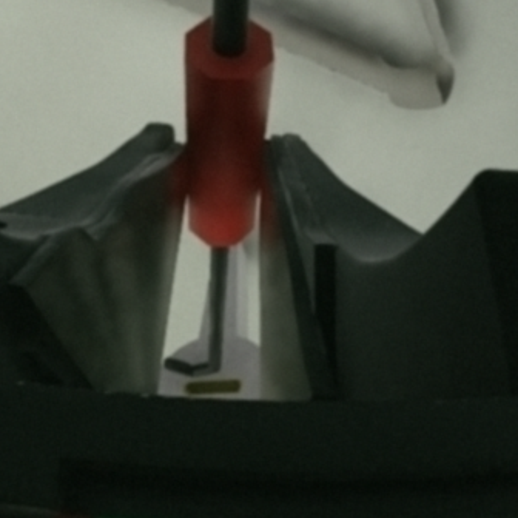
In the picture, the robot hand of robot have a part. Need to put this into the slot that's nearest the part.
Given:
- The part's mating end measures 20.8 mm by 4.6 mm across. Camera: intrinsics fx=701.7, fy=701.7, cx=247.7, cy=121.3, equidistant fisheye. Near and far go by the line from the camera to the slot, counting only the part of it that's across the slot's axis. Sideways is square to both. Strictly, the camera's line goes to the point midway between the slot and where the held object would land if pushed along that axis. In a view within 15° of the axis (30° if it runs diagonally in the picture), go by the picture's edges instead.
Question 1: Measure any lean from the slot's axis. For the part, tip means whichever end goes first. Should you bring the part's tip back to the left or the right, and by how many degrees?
The right, 8°

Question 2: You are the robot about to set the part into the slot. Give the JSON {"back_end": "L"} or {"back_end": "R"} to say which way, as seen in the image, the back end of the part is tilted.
{"back_end": "R"}

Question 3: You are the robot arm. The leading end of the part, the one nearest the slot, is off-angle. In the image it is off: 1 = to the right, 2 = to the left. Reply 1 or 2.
2

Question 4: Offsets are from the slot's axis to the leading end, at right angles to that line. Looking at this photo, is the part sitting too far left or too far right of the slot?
It's sitting too far left.

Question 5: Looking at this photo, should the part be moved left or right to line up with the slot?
It should be moved right.

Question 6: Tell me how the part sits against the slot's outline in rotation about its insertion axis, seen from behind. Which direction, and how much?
Counterclockwise, 5 degrees

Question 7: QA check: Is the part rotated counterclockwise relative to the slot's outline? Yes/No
Yes

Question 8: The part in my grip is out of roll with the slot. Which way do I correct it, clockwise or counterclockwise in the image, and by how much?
Clockwise, by 5°.

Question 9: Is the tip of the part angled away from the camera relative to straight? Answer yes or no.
yes

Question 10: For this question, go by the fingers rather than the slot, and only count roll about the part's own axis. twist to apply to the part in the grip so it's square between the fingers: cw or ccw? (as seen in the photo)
cw
